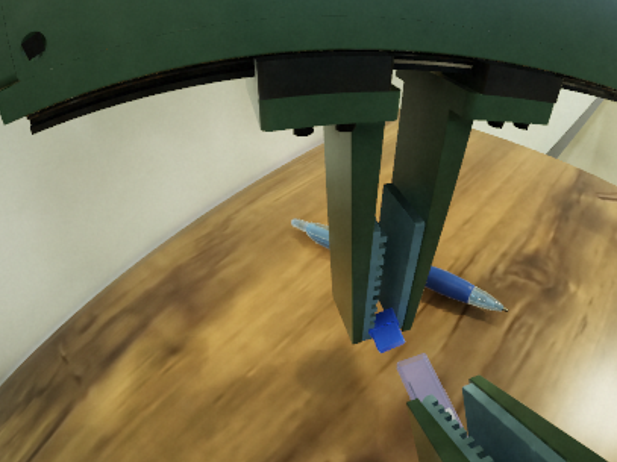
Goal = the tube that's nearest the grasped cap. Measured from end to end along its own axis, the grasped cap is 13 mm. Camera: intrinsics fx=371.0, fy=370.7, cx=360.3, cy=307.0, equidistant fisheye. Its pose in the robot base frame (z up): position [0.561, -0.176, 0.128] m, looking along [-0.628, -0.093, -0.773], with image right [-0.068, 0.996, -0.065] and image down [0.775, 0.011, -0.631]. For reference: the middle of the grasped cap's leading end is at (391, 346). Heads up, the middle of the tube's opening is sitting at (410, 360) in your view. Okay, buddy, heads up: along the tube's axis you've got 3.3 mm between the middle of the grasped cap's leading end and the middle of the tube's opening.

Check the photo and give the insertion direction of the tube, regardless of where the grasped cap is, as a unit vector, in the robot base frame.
[0.92, 0.38, 0.00]
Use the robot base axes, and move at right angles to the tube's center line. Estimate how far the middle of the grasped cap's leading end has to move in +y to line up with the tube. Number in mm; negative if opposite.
5.2
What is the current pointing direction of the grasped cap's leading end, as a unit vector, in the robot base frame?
[0.92, 0.38, -0.10]
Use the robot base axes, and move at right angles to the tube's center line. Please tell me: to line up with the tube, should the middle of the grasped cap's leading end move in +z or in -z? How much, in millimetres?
-z, 7.3 mm
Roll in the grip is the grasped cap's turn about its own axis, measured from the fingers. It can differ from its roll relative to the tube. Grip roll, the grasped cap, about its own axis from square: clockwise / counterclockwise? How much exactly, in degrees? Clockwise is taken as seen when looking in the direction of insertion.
Clockwise, 21.0 degrees
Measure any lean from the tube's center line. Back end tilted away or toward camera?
toward
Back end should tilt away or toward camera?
away
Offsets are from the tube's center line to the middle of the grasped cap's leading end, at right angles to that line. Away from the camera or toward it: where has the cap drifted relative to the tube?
Toward it
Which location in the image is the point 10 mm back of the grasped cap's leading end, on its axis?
(381, 322)
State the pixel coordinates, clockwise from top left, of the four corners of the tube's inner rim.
(398, 362), (423, 353), (423, 359), (397, 368)
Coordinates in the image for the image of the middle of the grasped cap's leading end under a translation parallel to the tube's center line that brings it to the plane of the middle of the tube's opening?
(395, 354)
